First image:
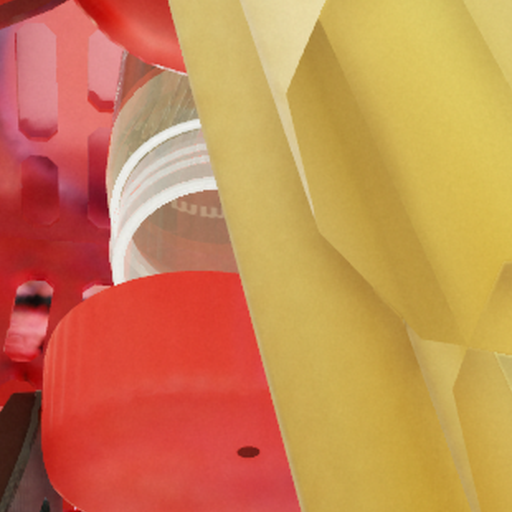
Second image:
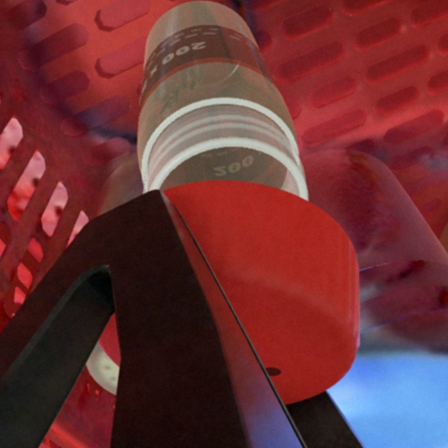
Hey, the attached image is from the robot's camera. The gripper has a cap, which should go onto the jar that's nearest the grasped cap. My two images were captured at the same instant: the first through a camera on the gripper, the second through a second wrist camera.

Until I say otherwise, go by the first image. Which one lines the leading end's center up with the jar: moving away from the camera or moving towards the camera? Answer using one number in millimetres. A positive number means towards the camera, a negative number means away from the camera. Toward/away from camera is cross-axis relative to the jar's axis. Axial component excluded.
0
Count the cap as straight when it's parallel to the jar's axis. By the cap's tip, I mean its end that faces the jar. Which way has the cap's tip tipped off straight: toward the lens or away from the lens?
Toward the lens, by 14°.
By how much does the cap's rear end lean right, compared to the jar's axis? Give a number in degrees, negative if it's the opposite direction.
1
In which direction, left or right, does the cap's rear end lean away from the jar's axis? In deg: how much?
Right, 1 degree
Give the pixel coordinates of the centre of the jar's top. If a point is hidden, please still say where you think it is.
(222, 274)
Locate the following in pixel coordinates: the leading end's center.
(198, 365)
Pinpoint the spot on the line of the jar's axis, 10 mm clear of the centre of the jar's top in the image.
(223, 314)
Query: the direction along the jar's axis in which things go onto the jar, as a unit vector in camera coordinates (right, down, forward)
[0.01, -0.61, 0.79]
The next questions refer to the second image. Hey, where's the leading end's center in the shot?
(233, 272)
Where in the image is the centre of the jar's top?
(228, 211)
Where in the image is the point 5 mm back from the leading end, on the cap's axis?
(230, 295)
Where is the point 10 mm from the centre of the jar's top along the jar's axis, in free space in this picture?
(233, 242)
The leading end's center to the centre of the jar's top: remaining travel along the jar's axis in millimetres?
22 mm
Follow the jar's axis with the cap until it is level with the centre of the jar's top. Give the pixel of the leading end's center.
(222, 199)
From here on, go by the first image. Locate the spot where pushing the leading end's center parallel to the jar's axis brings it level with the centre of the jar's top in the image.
(200, 272)
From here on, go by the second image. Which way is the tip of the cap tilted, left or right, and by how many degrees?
Right, 13 degrees
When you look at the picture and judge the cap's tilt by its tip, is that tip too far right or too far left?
The tip is too far right.
